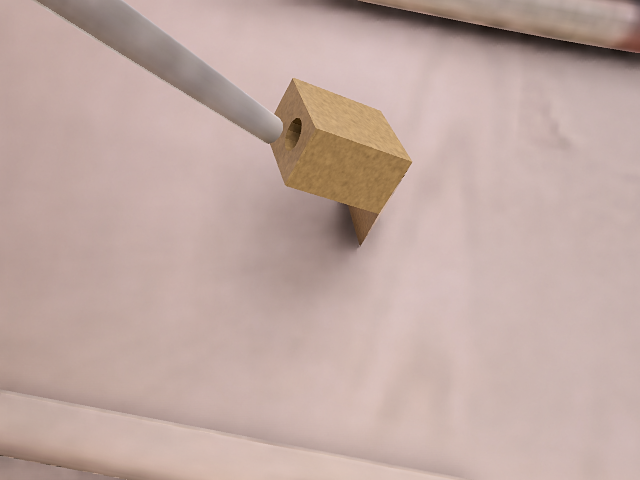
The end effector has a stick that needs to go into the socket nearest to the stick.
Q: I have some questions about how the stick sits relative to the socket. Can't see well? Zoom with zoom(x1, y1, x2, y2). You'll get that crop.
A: zoom(130, 20, 330, 220)
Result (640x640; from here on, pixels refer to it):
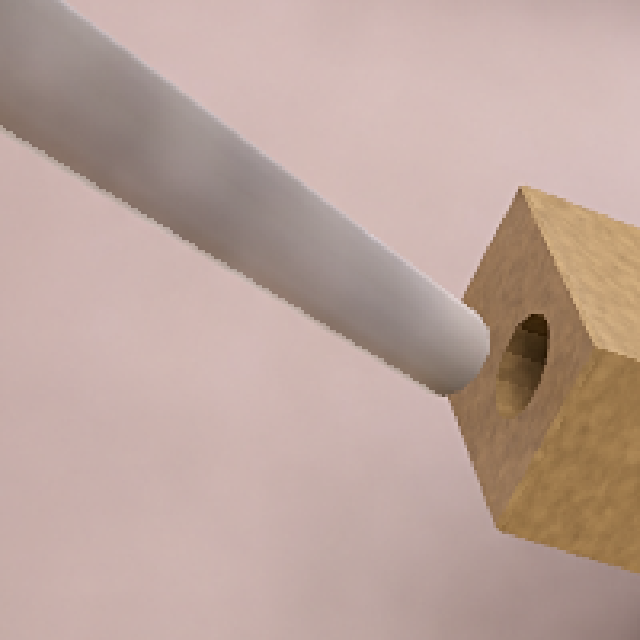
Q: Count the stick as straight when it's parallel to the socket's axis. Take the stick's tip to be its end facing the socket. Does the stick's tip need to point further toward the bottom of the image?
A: No
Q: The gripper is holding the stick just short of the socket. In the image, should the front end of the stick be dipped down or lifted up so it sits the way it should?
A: up
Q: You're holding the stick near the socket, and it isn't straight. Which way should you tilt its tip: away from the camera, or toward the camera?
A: toward
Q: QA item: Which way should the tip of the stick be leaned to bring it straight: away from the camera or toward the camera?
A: The tip should be leaned 23° toward the camera.
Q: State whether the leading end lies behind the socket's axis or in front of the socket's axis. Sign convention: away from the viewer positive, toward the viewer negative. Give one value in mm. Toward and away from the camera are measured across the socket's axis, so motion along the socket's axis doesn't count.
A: -0.4
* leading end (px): [452, 353]
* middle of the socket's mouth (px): [521, 366]
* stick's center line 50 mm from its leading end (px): [18, 59]
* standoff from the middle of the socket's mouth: 6.7 mm
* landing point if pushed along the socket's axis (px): [520, 376]
